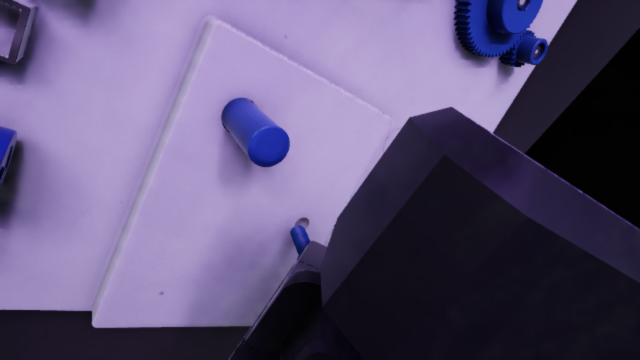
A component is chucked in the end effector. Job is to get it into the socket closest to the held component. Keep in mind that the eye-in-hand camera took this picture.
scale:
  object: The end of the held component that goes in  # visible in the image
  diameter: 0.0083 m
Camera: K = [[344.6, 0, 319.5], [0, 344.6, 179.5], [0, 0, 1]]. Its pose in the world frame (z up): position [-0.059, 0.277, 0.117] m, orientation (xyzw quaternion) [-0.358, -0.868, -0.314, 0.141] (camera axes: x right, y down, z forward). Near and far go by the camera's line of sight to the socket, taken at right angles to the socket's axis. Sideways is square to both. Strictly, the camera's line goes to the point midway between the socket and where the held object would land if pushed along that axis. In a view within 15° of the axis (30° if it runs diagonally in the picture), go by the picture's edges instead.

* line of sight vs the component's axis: 45°
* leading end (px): [297, 230]
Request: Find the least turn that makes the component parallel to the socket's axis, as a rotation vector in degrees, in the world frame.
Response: [-1, -9, 0]
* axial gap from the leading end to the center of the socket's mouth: 7.0 mm
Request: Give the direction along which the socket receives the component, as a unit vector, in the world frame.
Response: [0.00, 0.00, -1.00]
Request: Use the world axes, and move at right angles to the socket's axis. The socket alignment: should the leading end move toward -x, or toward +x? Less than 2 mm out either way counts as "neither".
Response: -x
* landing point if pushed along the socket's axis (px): [292, 223]
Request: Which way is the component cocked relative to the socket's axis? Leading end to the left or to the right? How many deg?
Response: right, 9°
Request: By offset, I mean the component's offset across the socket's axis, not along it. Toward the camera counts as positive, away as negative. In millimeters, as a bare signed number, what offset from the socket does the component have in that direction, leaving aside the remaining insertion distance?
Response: 5.2
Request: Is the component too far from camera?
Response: No
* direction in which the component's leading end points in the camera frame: [-0.34, -0.54, 0.77]
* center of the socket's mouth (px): [302, 224]
